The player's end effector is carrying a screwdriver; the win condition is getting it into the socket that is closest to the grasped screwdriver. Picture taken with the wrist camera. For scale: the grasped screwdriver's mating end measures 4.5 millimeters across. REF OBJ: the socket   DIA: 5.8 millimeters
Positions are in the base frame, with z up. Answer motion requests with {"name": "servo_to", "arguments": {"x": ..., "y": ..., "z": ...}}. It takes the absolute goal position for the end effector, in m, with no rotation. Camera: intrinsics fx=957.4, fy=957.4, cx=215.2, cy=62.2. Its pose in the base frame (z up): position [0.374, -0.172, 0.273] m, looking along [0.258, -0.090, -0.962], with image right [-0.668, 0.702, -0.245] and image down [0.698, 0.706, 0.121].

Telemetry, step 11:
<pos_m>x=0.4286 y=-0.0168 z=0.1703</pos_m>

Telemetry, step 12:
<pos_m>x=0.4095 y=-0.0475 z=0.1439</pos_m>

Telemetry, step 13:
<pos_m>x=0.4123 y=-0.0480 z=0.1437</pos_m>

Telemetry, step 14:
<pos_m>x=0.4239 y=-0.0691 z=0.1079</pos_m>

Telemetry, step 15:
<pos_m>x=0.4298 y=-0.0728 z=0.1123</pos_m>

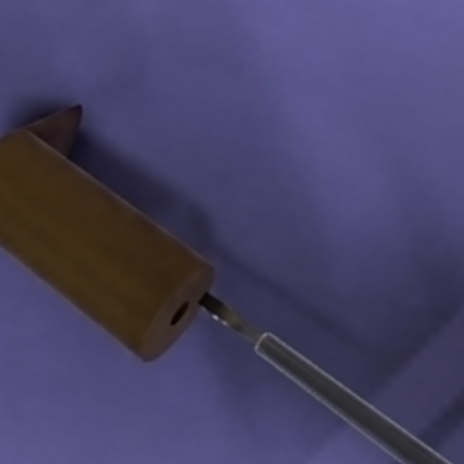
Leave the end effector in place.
{"name": "servo_to", "arguments": {"x": 0.4298, "y": -0.0728, "z": 0.1123}}
